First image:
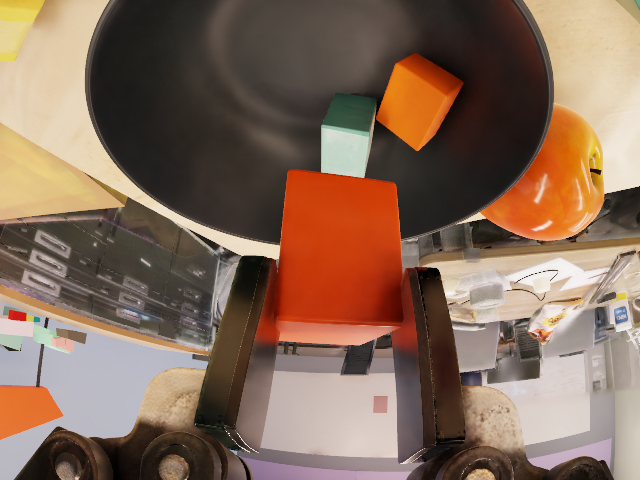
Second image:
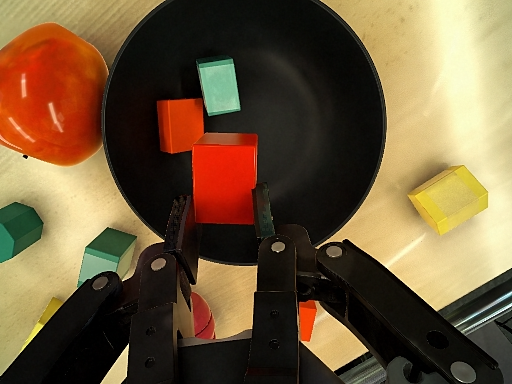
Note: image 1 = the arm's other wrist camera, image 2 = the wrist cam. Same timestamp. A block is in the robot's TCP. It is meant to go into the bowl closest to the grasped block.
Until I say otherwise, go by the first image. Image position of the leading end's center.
(331, 209)

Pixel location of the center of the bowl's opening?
(314, 158)

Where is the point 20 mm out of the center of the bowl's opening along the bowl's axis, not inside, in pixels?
(311, 206)

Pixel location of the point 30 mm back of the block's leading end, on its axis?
(327, 311)

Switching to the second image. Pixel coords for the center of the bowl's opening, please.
(243, 138)

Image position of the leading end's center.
(231, 166)

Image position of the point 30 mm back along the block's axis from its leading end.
(225, 182)

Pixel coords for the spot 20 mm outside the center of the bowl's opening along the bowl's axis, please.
(241, 144)

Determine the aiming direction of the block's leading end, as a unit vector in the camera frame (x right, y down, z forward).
[0.01, -0.30, 0.95]

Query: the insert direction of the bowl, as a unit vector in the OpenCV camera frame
[0.02, -0.29, 0.96]

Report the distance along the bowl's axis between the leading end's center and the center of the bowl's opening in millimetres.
27 mm

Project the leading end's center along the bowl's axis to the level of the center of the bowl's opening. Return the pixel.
(235, 157)

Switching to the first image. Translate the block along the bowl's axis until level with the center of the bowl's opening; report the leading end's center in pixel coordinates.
(333, 140)

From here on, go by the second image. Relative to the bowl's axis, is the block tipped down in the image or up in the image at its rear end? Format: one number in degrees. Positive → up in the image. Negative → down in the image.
-0.7

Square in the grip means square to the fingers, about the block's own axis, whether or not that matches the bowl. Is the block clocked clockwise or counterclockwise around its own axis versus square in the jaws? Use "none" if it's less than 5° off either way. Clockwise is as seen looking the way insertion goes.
Clockwise

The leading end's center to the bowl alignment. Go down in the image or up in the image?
Up

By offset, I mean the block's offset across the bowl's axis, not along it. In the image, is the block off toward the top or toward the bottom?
Bottom
